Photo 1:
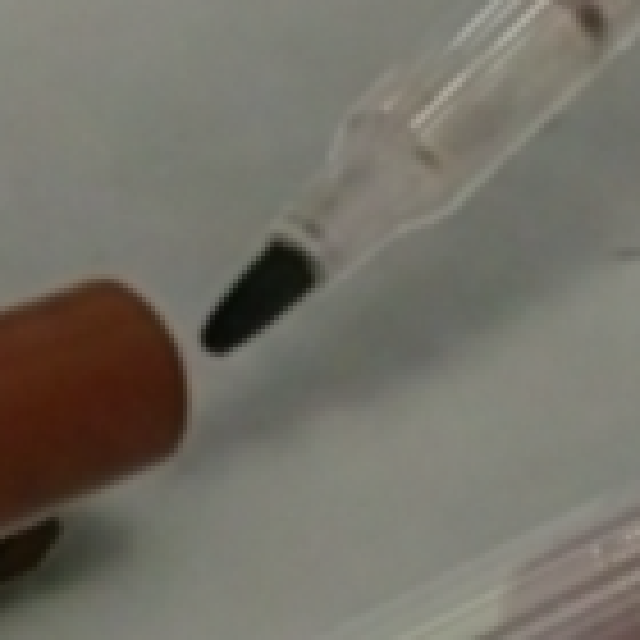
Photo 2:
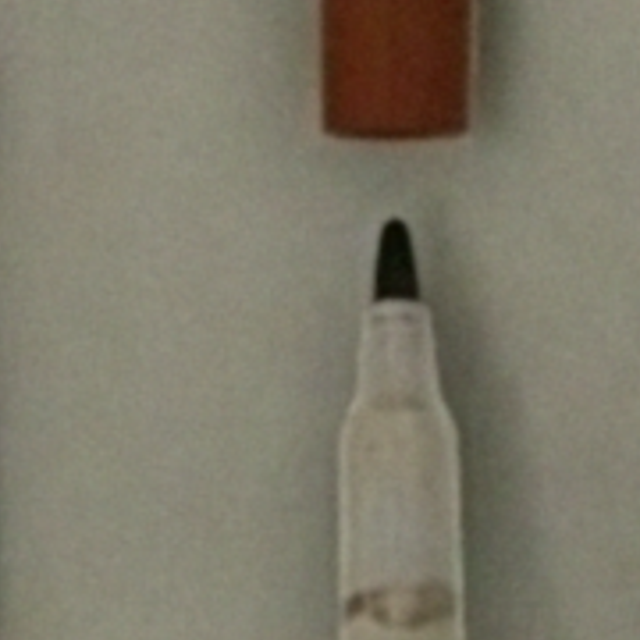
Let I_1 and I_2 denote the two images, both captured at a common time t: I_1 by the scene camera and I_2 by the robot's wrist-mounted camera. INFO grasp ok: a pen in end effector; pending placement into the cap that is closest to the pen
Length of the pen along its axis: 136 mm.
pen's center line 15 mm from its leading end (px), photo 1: x=383, y=177
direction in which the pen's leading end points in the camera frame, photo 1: [-0.55, 0.59, -0.59]
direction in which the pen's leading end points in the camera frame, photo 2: [-0.01, -0.98, 0.19]
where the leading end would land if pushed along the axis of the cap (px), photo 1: x=125, y=380
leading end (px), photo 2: x=394, y=218
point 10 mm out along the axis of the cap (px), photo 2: x=395, y=280
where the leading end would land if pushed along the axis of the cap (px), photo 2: x=395, y=137
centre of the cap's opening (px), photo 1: x=124, y=372
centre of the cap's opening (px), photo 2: x=396, y=136
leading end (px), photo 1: x=205, y=349
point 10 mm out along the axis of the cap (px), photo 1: x=263, y=317
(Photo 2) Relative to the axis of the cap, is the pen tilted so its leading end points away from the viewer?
yes
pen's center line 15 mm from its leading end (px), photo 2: x=397, y=416
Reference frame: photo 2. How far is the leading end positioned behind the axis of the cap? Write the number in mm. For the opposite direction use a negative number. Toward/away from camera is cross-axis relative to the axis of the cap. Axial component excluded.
+0.5
